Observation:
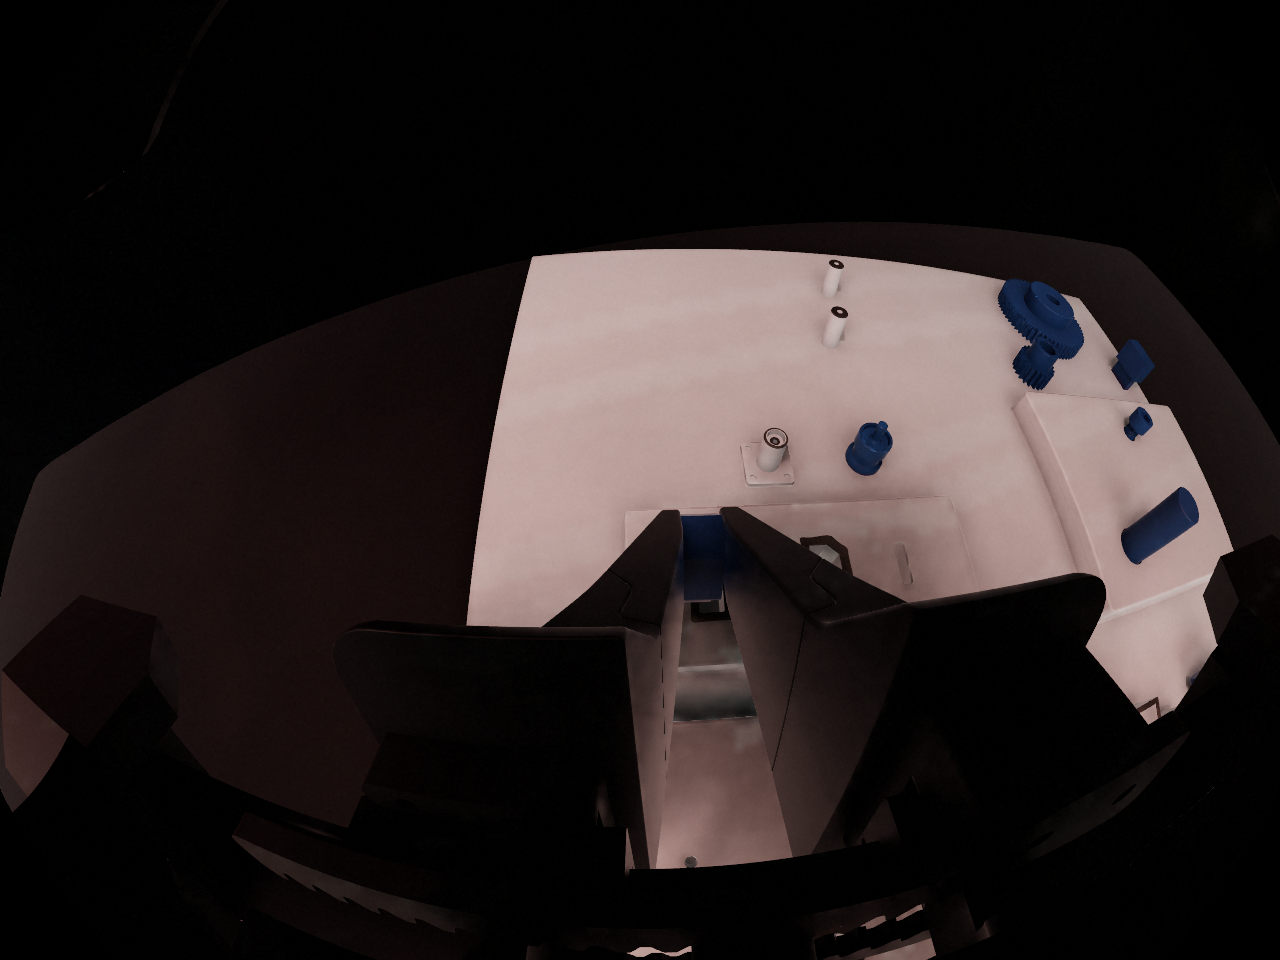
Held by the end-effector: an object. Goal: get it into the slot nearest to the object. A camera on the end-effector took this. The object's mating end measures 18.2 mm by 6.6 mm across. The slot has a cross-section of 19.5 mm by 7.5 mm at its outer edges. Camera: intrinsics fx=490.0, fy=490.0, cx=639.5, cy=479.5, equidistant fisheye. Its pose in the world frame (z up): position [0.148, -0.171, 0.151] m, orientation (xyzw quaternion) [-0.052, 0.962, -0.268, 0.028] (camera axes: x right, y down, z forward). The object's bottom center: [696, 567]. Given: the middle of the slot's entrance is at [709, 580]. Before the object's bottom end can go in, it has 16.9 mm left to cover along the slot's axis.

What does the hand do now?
Tilt the object's upper end 6.7° to the far side, pivoting on its bottom. Shift the object 5 mm right and 4 mm to the far side. Then push it straight in.

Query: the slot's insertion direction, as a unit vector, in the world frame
[0.00, 0.00, -1.00]

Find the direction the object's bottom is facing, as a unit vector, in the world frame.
[-0.02, -0.12, -0.99]

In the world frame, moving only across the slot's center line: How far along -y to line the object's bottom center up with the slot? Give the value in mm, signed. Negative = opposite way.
3

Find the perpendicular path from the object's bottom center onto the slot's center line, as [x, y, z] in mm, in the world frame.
[-5.2, -2.8, 0.0]

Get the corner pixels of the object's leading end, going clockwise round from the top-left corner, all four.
[682, 534], [707, 533], [710, 601], [684, 602]

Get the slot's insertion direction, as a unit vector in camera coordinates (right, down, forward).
[0.02, 0.52, 0.86]

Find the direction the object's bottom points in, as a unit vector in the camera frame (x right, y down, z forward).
[0.05, 0.42, 0.91]

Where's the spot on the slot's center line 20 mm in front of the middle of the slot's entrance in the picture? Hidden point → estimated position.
[718, 554]

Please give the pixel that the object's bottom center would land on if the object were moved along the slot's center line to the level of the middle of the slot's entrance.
[691, 588]
